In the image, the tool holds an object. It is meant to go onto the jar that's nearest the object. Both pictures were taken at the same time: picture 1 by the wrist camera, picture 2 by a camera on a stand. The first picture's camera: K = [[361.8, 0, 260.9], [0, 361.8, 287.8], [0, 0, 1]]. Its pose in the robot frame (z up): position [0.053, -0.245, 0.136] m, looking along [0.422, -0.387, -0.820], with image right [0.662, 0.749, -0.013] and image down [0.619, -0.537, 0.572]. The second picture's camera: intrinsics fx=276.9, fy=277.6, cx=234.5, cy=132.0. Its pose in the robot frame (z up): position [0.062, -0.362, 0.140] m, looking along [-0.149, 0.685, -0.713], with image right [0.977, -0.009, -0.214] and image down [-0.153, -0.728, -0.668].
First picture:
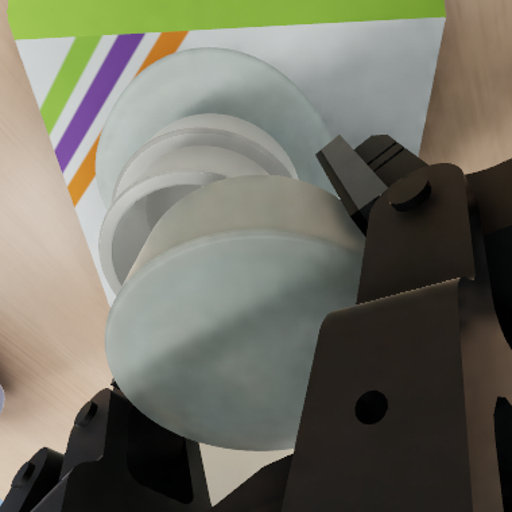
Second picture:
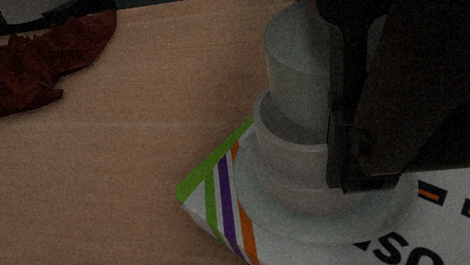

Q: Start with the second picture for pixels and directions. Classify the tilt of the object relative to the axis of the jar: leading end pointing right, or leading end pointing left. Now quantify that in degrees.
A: 1° left
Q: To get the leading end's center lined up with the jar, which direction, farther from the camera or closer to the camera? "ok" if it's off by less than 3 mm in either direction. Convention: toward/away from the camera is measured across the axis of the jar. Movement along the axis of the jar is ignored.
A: Closer
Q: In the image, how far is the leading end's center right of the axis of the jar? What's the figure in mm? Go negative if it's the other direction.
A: 11
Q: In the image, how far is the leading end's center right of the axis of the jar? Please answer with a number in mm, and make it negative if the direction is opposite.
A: 11
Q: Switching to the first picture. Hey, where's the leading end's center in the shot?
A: [260, 291]
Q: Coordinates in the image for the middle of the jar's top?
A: [198, 268]
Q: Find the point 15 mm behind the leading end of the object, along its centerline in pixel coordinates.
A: [260, 337]
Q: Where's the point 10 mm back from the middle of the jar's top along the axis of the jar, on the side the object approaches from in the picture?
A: [191, 295]
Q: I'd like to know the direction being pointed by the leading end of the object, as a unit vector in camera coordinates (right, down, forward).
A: [0.00, -0.58, 0.81]
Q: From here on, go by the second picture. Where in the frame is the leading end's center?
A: [341, 82]
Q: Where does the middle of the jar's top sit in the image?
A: [310, 104]
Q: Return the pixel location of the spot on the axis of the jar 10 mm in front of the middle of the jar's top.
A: [310, 82]
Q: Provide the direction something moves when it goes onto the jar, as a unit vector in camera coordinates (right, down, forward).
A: [0.21, 0.67, 0.71]
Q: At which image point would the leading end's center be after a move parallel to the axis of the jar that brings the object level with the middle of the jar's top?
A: [341, 86]
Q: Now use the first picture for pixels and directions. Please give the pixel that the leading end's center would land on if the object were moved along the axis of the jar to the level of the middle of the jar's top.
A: [260, 286]
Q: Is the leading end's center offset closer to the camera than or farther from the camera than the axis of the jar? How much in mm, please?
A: 2 mm farther
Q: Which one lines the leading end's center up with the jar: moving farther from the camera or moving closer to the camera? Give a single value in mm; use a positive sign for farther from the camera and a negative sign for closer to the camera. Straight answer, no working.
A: -2
